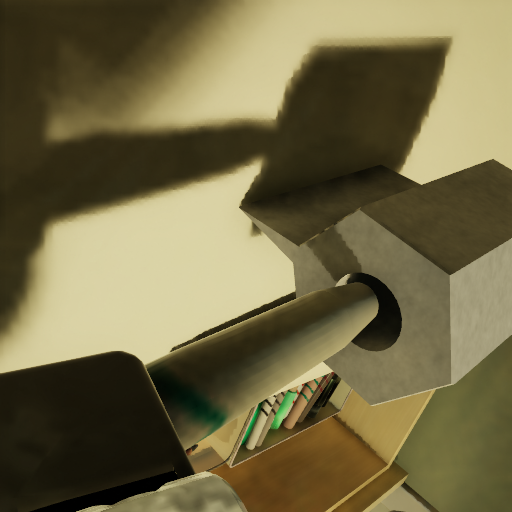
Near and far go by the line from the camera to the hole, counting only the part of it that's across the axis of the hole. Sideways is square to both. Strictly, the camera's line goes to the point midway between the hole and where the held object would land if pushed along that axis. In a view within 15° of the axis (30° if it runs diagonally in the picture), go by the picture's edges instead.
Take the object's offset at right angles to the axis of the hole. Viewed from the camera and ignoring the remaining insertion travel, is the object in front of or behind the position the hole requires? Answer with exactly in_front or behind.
in_front

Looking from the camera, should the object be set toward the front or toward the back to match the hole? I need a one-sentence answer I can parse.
It should be set toward the back.

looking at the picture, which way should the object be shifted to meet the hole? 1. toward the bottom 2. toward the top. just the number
1

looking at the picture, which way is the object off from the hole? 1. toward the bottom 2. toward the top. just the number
2

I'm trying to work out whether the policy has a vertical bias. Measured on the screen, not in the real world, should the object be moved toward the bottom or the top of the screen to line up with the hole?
Bottom
